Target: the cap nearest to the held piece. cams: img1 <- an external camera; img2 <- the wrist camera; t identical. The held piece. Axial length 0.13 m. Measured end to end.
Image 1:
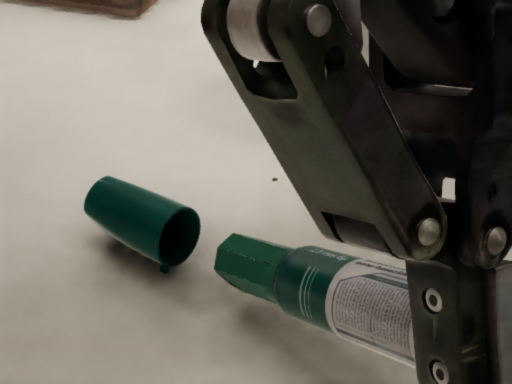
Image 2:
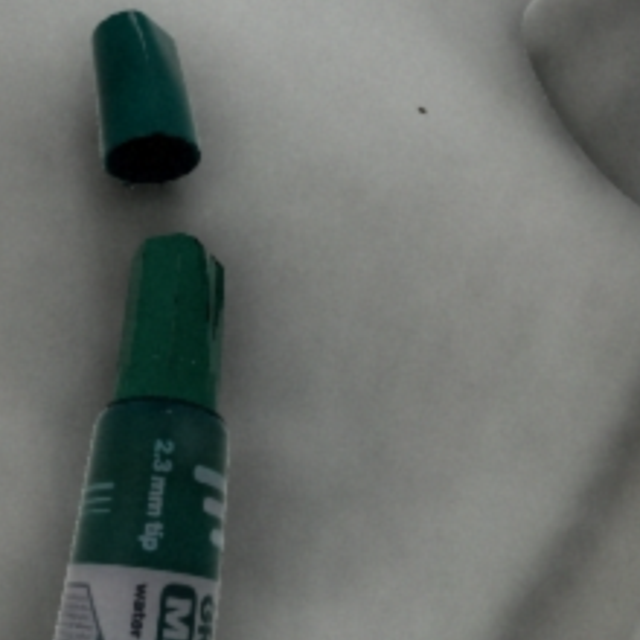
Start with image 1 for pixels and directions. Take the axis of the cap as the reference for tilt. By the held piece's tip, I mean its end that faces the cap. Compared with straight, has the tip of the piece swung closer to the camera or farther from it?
farther

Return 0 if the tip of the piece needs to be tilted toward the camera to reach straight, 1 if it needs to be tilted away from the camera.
0

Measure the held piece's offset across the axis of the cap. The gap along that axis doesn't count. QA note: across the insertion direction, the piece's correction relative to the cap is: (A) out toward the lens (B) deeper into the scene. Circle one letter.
A

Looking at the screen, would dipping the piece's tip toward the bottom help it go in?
No

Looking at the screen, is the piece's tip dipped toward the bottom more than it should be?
Yes

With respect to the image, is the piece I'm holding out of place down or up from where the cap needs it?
up

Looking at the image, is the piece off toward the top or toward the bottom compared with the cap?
It's off toward the top of the image.

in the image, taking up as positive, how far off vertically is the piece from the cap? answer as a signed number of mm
+1.4 mm
